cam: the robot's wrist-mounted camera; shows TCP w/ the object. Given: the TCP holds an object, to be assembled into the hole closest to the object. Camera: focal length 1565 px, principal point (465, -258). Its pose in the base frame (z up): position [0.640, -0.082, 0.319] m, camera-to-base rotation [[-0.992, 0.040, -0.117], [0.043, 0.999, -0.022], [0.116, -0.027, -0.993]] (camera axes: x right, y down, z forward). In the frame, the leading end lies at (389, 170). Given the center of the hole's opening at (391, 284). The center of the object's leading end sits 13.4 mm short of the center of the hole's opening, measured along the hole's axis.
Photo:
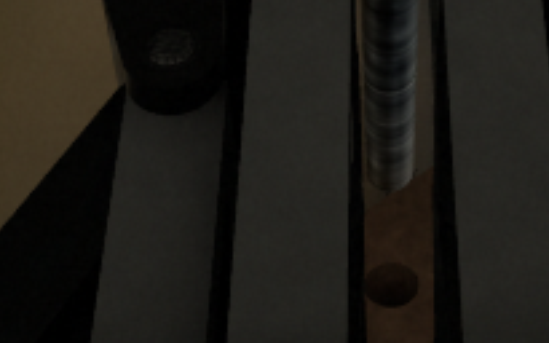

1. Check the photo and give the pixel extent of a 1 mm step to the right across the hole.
6.3
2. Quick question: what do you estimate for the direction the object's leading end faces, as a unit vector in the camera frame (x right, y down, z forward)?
[-0.04, 0.60, 0.80]
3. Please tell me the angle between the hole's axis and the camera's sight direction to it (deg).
39 degrees
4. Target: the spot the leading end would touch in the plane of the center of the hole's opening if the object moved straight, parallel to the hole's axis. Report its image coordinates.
(389, 227)
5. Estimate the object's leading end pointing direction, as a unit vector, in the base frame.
[-0.03, 0.58, -0.81]
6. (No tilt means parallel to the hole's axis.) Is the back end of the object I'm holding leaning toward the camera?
Yes.
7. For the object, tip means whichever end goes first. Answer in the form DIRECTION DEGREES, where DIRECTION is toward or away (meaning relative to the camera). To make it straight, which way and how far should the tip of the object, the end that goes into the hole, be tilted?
toward 21
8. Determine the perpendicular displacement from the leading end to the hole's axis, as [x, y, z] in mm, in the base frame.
[0.6, 6.3, 9.6]
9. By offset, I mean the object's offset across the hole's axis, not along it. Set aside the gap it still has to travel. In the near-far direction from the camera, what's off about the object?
It's too far from the camera.
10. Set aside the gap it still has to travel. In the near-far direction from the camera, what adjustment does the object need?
Move it nearer the camera.
